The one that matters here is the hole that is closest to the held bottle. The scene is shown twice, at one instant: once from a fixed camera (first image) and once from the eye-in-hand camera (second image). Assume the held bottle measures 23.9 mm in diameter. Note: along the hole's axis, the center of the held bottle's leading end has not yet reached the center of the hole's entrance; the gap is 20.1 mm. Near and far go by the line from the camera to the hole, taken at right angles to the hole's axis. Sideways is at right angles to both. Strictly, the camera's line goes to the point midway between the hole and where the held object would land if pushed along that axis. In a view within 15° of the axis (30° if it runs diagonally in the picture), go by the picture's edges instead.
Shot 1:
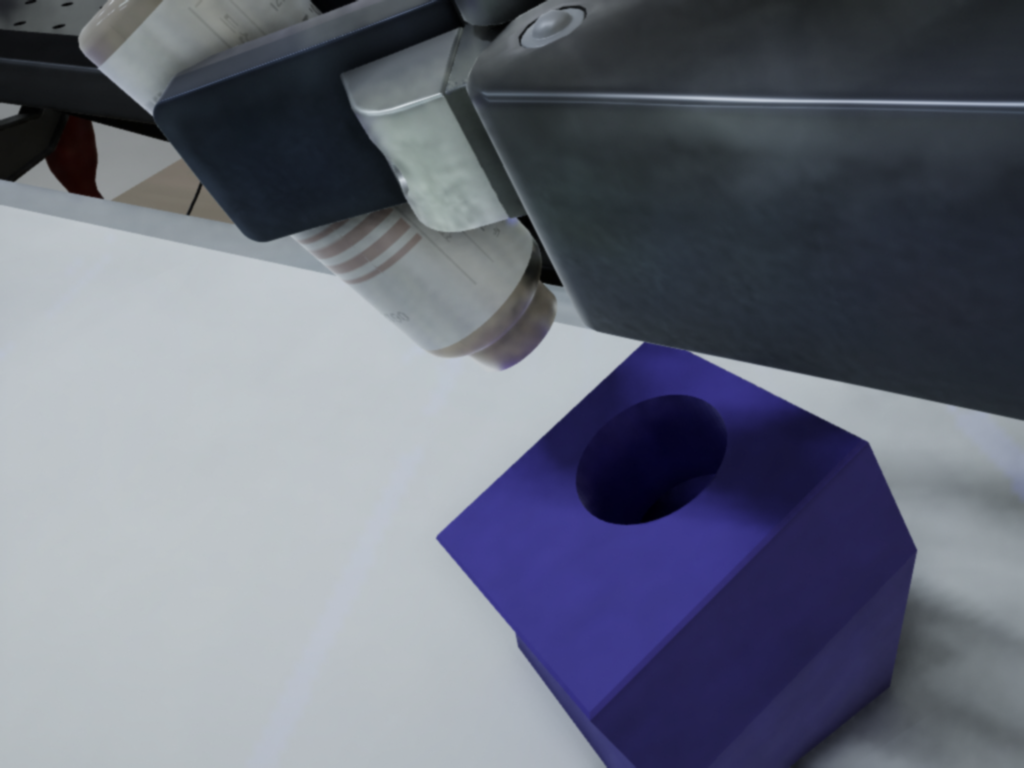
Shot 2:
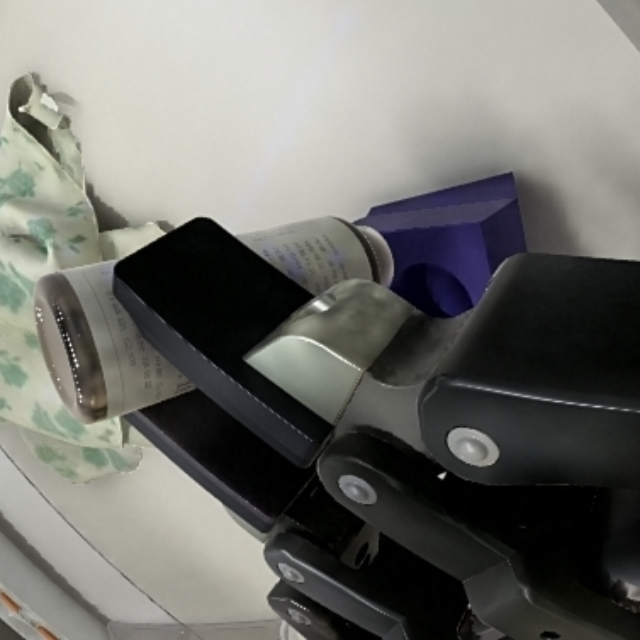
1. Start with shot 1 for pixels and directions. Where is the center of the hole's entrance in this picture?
(648, 456)
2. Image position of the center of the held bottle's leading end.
(516, 330)
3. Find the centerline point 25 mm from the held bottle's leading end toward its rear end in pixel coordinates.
(404, 223)
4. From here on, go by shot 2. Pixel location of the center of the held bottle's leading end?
(366, 261)
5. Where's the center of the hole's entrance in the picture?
(430, 308)
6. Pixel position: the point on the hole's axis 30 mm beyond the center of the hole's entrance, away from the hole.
(365, 360)
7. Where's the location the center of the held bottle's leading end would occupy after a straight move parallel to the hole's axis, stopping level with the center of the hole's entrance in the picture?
(410, 236)
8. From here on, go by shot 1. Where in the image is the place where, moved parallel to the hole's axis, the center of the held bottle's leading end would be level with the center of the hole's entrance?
(575, 413)
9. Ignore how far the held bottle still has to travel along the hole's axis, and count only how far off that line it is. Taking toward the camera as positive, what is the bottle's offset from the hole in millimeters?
-18.7 mm
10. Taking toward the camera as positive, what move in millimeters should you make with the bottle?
18.7 mm
